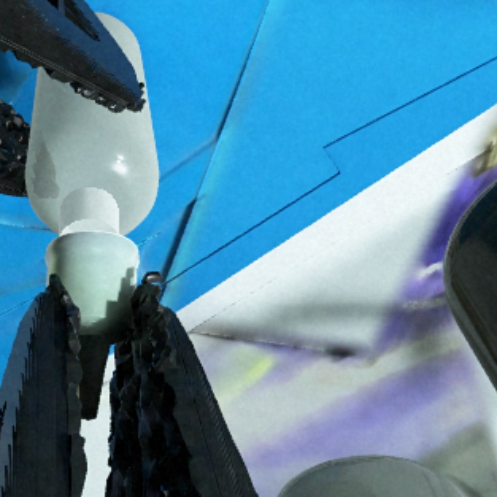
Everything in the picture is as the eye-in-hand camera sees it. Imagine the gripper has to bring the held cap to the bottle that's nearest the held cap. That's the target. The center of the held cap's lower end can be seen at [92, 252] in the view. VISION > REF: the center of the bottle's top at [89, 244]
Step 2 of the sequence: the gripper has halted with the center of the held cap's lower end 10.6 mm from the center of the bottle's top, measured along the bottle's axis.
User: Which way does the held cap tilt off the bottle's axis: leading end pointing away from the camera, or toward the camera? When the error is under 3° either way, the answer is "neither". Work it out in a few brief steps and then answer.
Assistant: If it were straight, the held cap would be seen about 40° from end-on
It's seen about 65° from end-on
Its tail end leans 65 - 40 = 25° away from the camera, so its leading end points toward the camera
Final answer: toward

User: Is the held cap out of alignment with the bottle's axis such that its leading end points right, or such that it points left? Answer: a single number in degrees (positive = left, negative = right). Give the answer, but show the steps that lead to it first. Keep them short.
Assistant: Leading end at [92, 252]
20 mm back along its center line: [89, 387]
If it were straight, that would be at [93, 352]
The difference has a component of 3.5 px left
At about 7.29 px/mm, that's 3.5 / 7.29 = 0.5 mm
Its tail end leans asin(0.5 / 20) = 1° that way, so its leading end points right
Final answer: -1

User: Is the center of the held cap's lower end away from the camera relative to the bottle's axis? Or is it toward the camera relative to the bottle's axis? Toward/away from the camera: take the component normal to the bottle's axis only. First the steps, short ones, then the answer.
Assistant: Leading end at [92, 252], bottle at [89, 244]
Gap along the axis ≈ 10.6 mm
Pushed straight on, it lands at [91, 210]
Its miss has a component of 33.3 px toward the camera
Scale that way ≈ 4.73 px/mm
Offset = 33.3 / 4.73 = 7.0 mm
Final answer: toward

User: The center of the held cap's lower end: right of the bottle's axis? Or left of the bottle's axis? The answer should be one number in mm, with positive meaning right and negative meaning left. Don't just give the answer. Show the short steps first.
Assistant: Leading end at [92, 252], bottle at [89, 244]
Gap along the axis ≈ 10.6 mm
Pushed straight on, it lands at [91, 210]
Its miss has a component of 3.1 px right
Scale that way ≈ 5.79 px/mm
Offset = 3.1 / 5.79 = 0.5 mm
Final answer: 0.5

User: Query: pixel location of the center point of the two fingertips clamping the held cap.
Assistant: [95, 303]

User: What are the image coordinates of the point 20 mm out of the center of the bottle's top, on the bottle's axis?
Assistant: [89, 332]

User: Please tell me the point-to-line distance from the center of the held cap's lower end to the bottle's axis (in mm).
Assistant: 7.1 mm

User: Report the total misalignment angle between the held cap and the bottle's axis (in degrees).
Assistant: 25°
